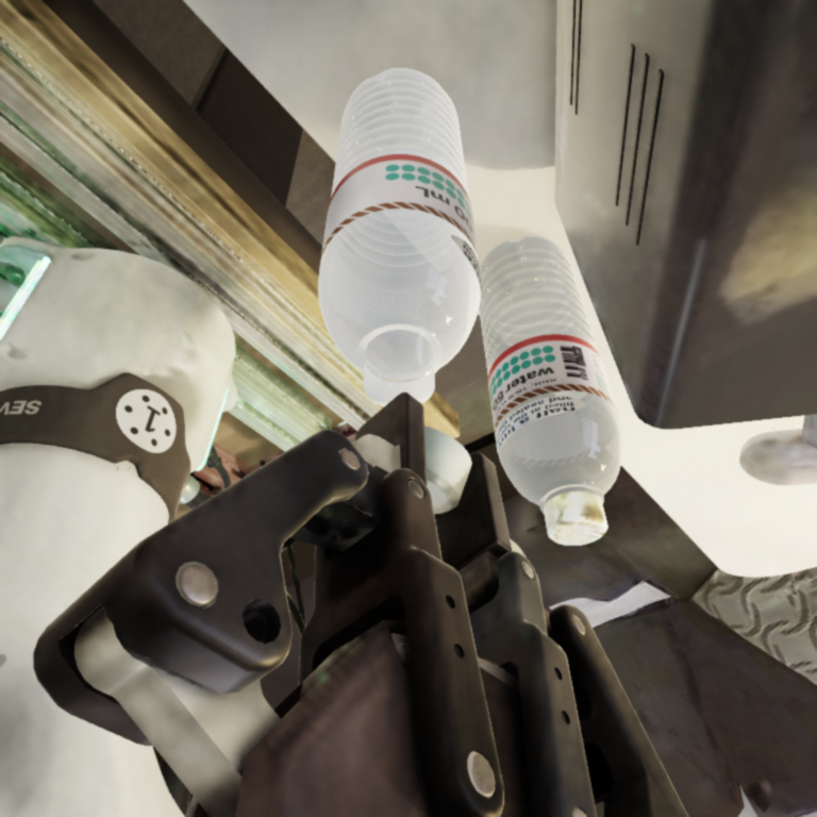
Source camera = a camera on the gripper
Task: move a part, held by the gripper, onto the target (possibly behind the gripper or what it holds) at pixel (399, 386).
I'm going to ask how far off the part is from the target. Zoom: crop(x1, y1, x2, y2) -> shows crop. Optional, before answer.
crop(280, 280, 480, 480)
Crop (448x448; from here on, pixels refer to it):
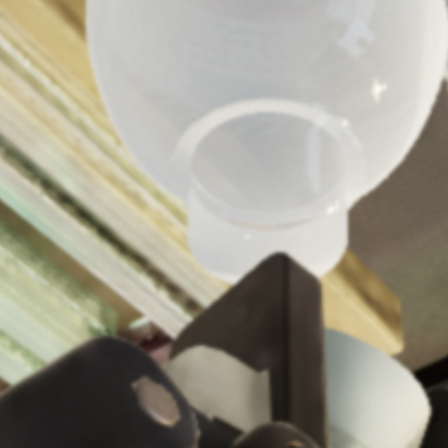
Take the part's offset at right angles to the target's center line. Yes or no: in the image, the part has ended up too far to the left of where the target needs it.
No
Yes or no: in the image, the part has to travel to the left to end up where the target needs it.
Yes
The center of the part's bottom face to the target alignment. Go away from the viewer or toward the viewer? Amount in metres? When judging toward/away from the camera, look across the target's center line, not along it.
away, 0.0028 m
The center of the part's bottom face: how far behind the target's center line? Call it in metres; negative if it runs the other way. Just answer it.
-0.0028
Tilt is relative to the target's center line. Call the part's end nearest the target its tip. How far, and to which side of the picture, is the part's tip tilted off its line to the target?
21.0° to the right
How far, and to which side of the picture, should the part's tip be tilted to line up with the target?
21.0° to the left
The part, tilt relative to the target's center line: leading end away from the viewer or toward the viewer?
toward
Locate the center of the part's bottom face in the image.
(332, 385)
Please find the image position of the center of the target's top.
(267, 238)
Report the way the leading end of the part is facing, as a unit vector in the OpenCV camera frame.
[0.35, -0.77, 0.53]
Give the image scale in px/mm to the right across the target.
6.7
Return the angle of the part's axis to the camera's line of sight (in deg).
60.8 degrees
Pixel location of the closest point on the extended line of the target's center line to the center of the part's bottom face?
(267, 398)
